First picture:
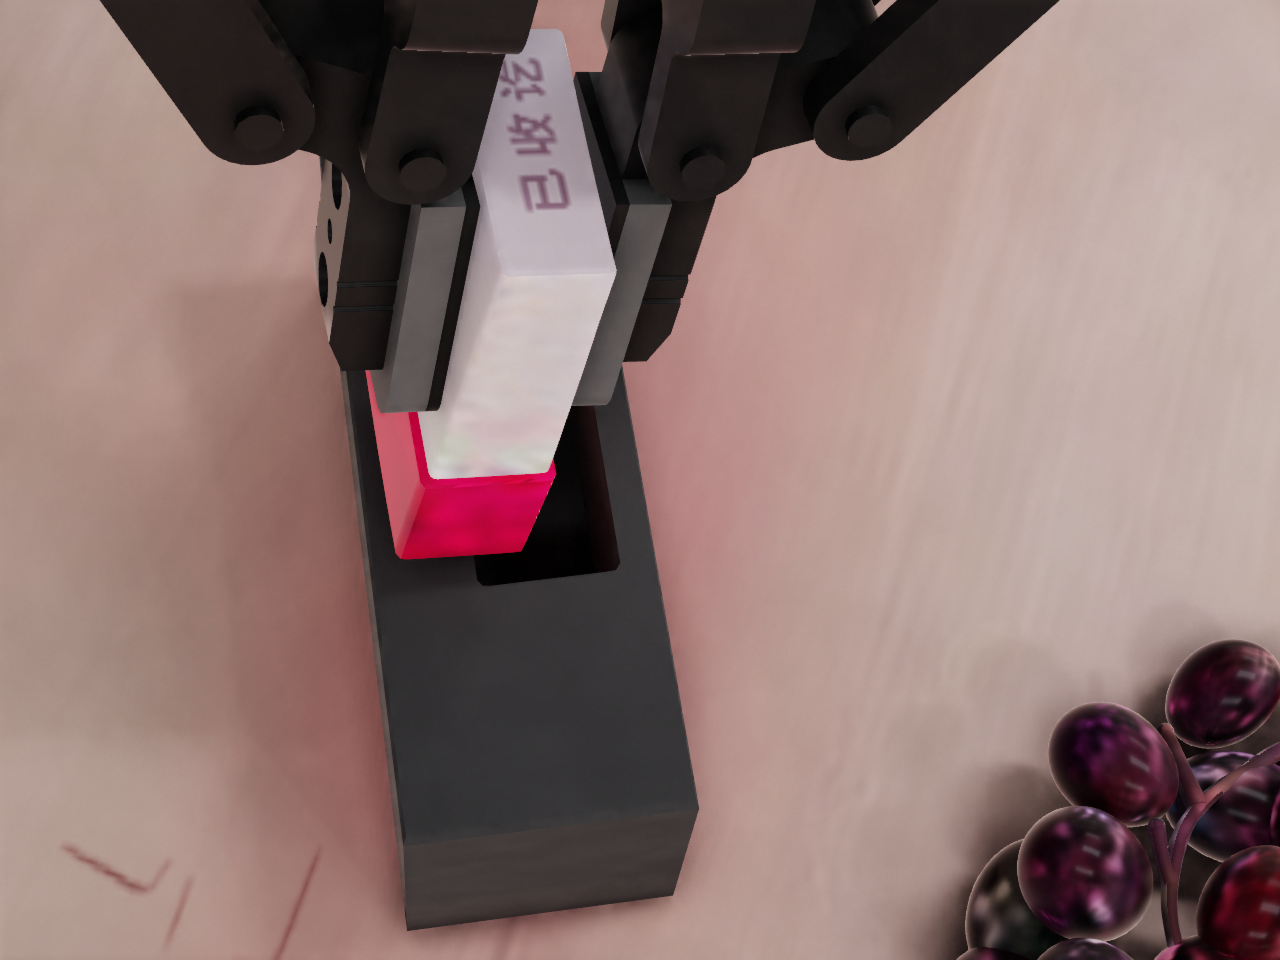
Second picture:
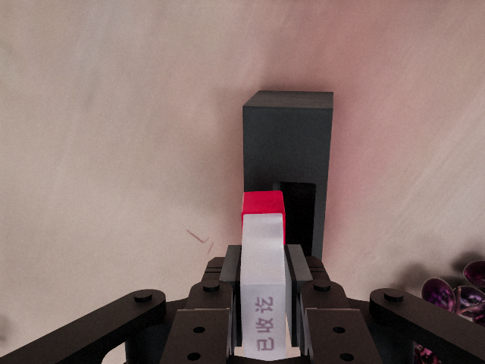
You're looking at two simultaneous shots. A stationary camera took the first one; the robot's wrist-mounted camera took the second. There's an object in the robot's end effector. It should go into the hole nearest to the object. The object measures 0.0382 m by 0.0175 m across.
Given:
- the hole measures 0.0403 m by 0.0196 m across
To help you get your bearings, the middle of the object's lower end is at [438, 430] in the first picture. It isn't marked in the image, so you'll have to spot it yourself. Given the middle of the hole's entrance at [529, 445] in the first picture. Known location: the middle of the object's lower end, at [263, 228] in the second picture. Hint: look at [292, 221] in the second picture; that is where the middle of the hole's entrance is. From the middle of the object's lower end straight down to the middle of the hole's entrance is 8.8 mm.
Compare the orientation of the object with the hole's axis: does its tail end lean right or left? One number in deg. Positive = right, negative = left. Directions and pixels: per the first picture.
9.5

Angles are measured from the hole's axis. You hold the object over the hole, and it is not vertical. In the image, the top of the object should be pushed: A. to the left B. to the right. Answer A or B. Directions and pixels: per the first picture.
A

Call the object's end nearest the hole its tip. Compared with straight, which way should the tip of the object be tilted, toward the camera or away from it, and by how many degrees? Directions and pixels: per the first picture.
Away from the camera, 2.7°

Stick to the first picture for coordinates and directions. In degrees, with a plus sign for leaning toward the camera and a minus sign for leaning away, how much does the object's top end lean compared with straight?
-2.7°

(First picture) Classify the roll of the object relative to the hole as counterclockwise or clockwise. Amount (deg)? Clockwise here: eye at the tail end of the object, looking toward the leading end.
counterclockwise, 1.6°

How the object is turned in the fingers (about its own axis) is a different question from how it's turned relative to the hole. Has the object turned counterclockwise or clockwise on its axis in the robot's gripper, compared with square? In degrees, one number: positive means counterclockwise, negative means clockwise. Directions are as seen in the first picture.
0.5

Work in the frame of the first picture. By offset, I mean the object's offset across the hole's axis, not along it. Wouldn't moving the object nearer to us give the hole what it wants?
No

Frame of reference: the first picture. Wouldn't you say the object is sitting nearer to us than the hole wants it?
Yes
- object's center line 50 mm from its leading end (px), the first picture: [510, 225]
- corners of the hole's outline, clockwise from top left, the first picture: [441, 326], [578, 312], [621, 570], [477, 587]
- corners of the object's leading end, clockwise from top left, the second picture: [243, 191], [282, 190], [282, 263], [246, 263]
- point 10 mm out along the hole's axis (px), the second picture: [290, 231]
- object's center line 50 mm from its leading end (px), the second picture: [264, 298]
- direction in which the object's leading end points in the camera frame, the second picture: [0.04, -0.37, 0.93]
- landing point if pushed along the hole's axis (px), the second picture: [266, 219]
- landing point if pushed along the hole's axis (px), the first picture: [438, 459]

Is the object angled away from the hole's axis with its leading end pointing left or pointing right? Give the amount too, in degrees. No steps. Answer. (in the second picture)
left, 9.4°
